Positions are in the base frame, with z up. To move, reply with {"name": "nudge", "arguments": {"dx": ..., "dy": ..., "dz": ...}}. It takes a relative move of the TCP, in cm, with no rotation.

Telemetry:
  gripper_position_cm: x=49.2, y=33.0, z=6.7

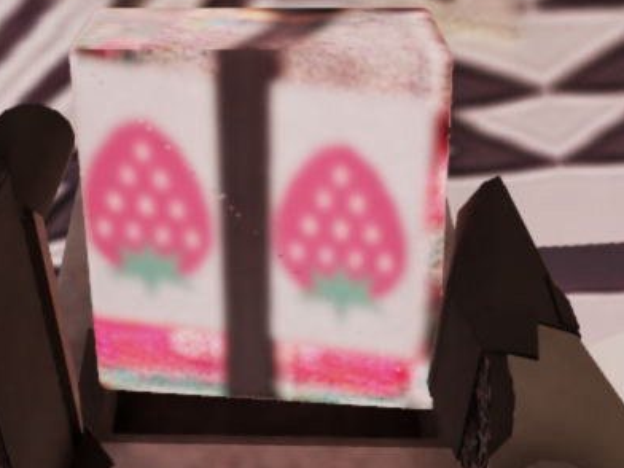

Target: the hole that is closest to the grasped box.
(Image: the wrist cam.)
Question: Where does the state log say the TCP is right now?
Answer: x=49.2, y=33.0, z=6.7
